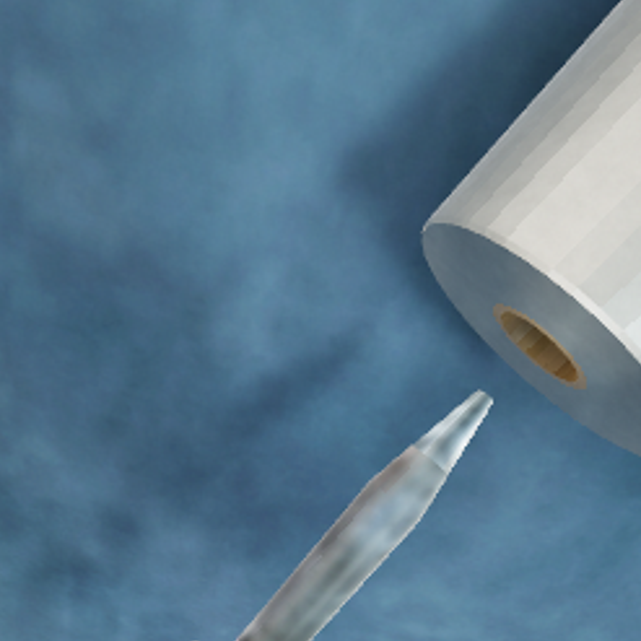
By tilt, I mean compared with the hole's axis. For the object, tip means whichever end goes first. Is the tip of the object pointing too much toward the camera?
No

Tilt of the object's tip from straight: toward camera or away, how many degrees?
Away, 7°

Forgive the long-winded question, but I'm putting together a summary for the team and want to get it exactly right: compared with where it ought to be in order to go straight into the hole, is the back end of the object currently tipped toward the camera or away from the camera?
Toward

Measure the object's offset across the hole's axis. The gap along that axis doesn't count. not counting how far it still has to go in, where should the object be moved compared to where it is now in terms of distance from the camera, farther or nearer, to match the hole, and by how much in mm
nearer, 2.1 mm

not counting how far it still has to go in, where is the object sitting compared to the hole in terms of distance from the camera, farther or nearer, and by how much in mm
farther, 2.1 mm

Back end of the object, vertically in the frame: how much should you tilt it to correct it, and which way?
6°, up

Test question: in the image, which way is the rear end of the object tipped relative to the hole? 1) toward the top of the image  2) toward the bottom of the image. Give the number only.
2
